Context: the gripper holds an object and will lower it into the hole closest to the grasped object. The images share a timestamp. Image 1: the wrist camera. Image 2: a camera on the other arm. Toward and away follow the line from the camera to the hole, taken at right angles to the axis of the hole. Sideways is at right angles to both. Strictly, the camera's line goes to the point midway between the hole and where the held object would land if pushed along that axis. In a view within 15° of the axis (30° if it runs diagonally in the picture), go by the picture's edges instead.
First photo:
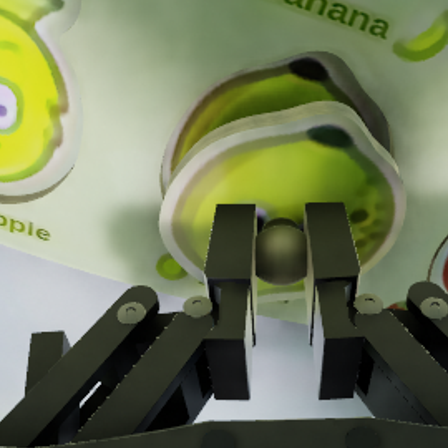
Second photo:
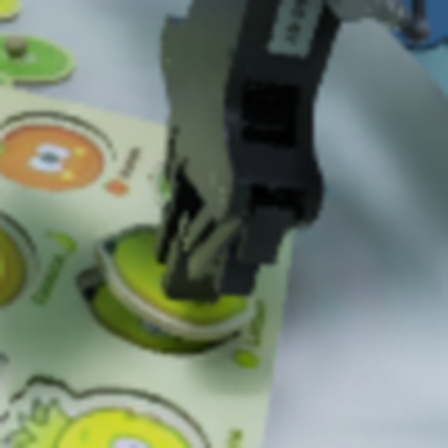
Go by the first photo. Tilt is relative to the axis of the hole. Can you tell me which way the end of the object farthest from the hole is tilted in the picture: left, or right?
Left
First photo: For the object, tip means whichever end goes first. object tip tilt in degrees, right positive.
4
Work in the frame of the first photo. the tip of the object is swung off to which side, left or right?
right
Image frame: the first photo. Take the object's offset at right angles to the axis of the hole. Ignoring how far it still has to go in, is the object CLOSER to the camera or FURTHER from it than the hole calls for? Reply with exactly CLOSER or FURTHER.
FURTHER
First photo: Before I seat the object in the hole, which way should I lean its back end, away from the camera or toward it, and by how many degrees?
Toward the camera, by 9 degrees.
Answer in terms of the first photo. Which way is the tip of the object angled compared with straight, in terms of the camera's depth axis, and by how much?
Toward the camera, 9°
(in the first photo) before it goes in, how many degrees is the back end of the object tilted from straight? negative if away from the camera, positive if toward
-9°
